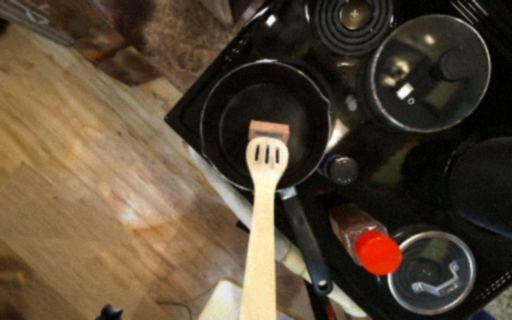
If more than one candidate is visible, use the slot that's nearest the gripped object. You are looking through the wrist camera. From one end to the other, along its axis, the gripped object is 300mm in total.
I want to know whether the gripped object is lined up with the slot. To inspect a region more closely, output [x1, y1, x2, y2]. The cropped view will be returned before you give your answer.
[210, 110, 350, 250]
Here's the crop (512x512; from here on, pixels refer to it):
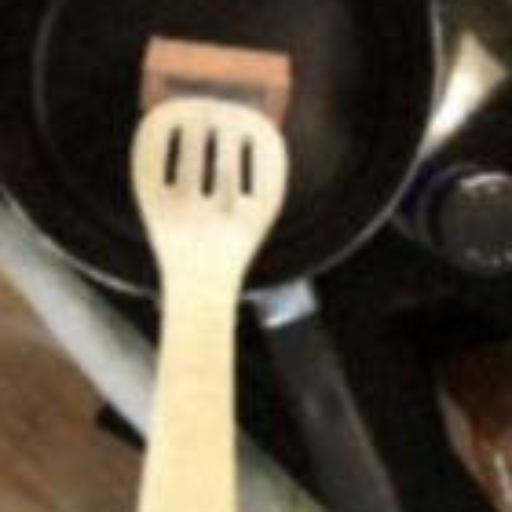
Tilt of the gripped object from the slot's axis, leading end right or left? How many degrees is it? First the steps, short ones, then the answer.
Leading end at (214, 104)
50 mm back along its center line: (209, 171)
If it were straight, that would be at (209, 170)
The difference has a component of 0.1 px right
At about 2.72 px/mm, that's 0.1 / 2.72 = 0.0 mm
Its rear end leans asin(0.0 / 50) = 0° that way
Final answer: 0°
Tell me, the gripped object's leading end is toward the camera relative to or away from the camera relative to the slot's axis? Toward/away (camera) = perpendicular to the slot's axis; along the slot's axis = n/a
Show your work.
Leading end at (214, 104), slot at (215, 90)
Gap along the axis ≈ 22.0 mm
Pushed straight in, it lands at (215, 80)
Its miss has a component of 9.4 px toward the camera
Scale that way ≈ 1.98 px/mm
Offset = 9.4 / 1.98 = 4.7 mm
Final answer: toward
